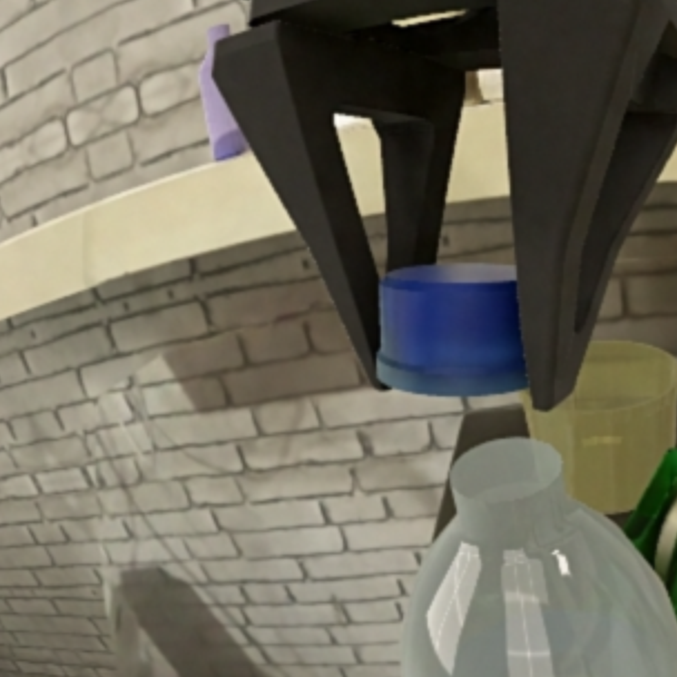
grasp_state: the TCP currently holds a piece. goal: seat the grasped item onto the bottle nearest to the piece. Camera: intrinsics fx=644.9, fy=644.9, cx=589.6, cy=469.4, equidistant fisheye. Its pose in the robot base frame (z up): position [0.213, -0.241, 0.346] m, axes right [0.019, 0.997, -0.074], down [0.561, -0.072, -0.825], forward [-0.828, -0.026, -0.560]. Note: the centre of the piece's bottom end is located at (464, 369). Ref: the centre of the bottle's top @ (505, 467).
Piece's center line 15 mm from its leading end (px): (464, 296)
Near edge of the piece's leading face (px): (469, 396)
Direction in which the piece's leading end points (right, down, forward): [-0.06, 0.91, 0.41]
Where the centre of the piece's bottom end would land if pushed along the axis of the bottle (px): (484, 476)
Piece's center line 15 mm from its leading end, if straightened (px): (452, 300)
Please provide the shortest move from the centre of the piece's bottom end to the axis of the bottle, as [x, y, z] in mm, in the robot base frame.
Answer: [-3.2, 4.4, 0.0]
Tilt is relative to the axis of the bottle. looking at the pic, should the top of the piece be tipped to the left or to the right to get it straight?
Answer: left
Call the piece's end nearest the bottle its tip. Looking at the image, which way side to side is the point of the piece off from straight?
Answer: Left
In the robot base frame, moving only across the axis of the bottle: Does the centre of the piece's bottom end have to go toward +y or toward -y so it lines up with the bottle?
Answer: +y
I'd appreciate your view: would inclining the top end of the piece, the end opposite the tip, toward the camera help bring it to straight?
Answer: Yes
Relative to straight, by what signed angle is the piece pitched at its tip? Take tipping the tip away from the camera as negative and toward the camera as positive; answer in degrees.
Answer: +8°
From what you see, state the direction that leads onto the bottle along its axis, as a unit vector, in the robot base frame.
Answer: [0.00, 0.00, -1.00]
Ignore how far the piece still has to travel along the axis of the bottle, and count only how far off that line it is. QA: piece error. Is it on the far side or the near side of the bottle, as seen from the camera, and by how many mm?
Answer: Near side, 2.2 mm
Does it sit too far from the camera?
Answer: No.
